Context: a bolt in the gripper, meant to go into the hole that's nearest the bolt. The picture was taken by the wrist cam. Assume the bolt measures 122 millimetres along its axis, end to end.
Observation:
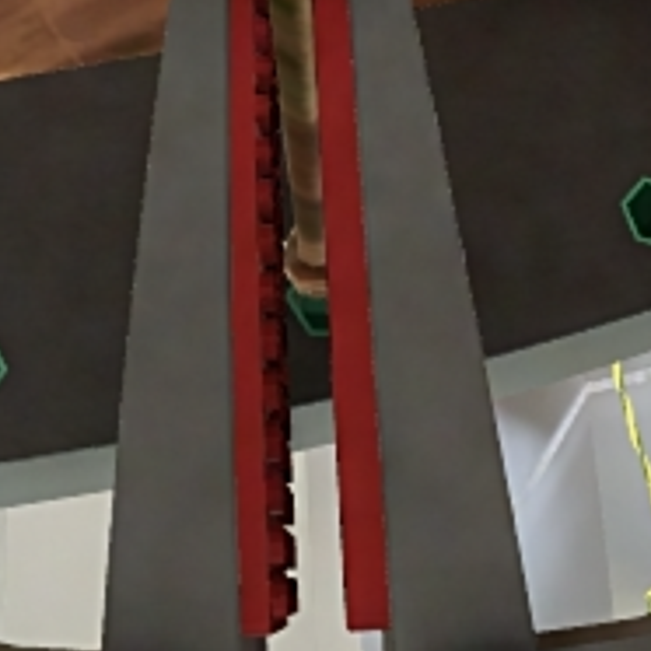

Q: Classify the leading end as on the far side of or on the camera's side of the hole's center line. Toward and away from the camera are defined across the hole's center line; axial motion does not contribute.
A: Camera's side

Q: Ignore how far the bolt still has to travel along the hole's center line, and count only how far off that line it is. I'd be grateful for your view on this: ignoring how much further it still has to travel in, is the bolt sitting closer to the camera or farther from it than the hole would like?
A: closer

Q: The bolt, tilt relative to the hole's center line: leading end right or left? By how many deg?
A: Right, 6 degrees

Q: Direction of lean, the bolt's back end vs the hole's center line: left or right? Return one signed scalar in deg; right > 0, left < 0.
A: -6
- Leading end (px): (317, 285)
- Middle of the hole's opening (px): (332, 296)
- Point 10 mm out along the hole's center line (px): (337, 276)
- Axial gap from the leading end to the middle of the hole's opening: 9.6 mm
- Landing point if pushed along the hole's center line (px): (313, 303)
